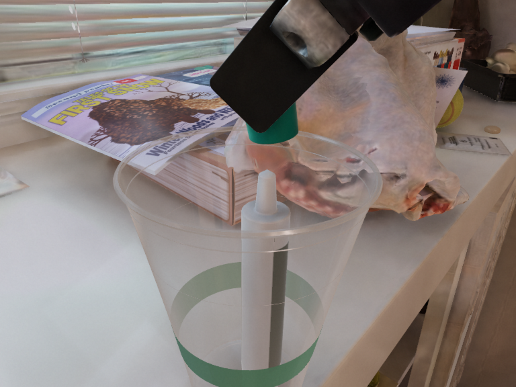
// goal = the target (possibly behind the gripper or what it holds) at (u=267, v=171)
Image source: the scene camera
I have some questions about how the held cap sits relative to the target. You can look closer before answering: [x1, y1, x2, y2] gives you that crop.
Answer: [240, 110, 340, 210]
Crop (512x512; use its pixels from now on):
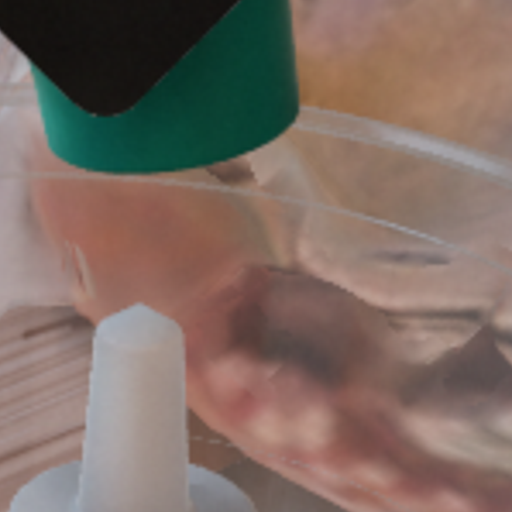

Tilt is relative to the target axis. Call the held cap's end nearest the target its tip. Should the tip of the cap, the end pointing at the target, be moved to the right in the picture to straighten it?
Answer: No

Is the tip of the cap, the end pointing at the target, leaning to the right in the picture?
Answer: Yes

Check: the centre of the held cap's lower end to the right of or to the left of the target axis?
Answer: Right

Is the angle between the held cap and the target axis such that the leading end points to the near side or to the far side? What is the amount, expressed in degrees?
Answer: 1° to the near side

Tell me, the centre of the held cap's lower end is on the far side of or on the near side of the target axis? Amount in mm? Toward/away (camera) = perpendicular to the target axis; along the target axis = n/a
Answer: 0 mm
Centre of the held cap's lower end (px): (174, 128)
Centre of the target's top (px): (139, 311)
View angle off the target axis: 67°
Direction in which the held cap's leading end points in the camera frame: [0.17, 0.89, 0.42]
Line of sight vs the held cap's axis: 73°
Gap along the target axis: 13 mm
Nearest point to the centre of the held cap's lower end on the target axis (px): (145, 127)
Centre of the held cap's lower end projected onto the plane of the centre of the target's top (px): (167, 312)
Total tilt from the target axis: 11°
